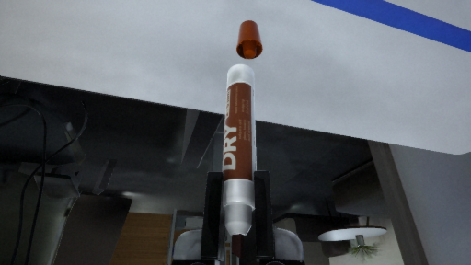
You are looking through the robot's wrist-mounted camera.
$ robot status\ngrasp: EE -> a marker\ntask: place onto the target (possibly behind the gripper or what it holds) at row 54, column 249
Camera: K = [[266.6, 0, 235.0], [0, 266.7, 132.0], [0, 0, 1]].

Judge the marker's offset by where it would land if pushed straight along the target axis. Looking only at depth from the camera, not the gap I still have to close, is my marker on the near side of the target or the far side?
It's on the near side.
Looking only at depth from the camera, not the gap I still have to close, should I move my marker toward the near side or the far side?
Toward the far side.
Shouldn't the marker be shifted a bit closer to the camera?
No
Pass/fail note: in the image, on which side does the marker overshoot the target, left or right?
Left
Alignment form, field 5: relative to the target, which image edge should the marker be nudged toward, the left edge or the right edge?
Right edge
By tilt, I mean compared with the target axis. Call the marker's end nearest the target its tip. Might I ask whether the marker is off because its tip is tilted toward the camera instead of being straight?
No
